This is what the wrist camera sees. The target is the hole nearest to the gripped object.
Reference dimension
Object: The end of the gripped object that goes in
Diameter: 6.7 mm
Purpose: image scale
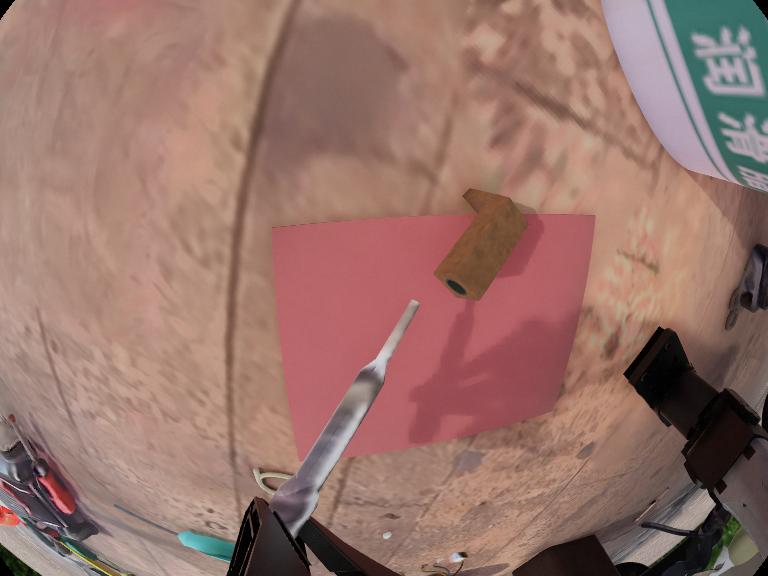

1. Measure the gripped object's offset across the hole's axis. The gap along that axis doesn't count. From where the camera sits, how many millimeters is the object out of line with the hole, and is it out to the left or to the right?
10 mm, to the left
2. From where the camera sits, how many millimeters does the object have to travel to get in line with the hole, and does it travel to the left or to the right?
10 mm, to the right
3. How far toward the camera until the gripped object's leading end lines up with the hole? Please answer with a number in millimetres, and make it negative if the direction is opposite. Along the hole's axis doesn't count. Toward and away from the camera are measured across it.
0
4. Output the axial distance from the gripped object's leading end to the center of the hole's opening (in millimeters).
15
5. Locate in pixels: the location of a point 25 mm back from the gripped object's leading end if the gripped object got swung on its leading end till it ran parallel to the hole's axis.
(378, 350)
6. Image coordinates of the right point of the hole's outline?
(465, 294)
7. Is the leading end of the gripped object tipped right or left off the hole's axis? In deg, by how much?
8° left
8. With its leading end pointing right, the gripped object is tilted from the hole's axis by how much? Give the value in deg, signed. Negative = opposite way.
-8
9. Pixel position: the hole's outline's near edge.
(458, 284)
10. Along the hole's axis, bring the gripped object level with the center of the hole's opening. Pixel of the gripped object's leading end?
(437, 273)
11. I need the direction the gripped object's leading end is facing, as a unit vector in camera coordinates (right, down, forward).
[0.50, -0.84, 0.19]
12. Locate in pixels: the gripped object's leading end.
(416, 302)
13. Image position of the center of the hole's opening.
(456, 287)
